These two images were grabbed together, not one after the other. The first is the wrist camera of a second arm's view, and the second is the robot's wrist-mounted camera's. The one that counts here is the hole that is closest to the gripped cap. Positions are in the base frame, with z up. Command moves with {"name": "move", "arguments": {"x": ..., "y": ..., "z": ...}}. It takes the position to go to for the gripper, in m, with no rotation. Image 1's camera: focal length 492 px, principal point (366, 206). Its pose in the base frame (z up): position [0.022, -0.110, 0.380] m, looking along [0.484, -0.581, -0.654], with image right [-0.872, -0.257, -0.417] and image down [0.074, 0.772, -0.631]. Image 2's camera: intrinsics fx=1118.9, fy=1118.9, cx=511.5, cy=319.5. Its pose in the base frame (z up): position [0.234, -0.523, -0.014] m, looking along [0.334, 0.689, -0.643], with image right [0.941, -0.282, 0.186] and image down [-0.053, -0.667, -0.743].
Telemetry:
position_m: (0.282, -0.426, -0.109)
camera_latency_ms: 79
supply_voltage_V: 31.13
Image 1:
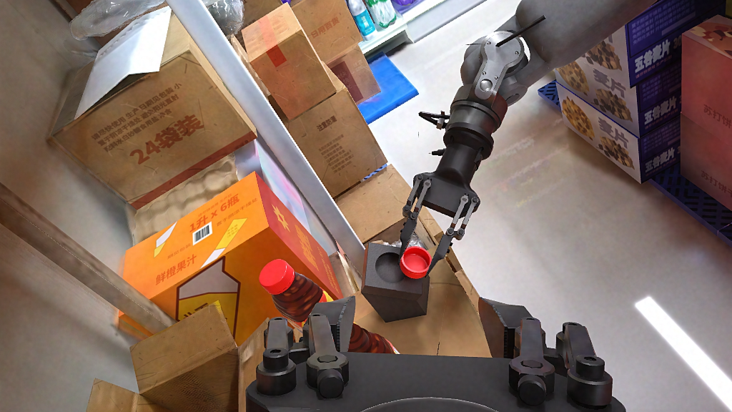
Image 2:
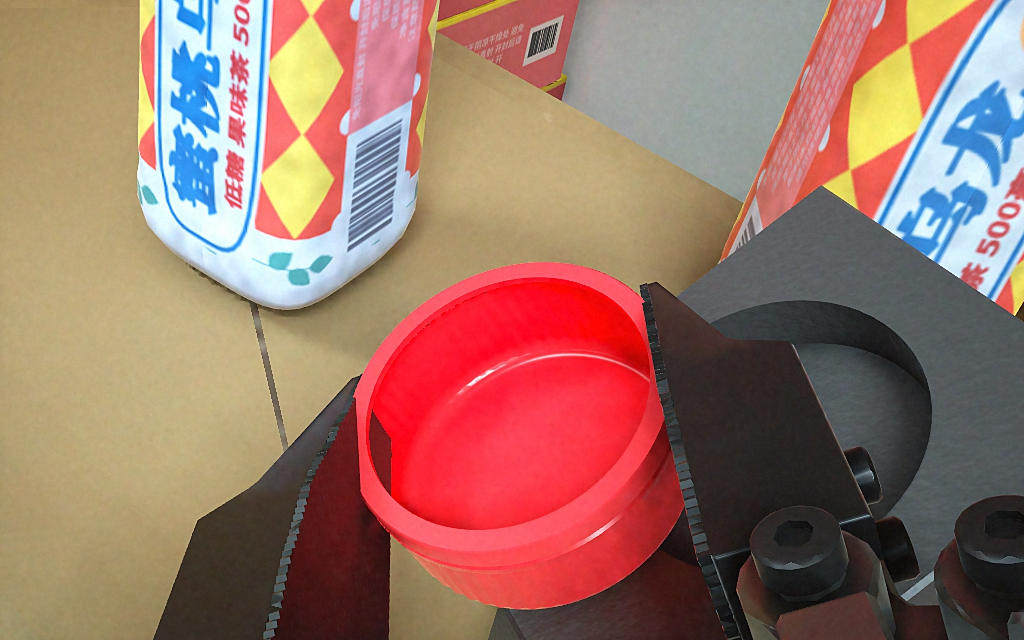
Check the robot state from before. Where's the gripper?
(0.282, -0.426, -0.109)
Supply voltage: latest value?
31.13 V
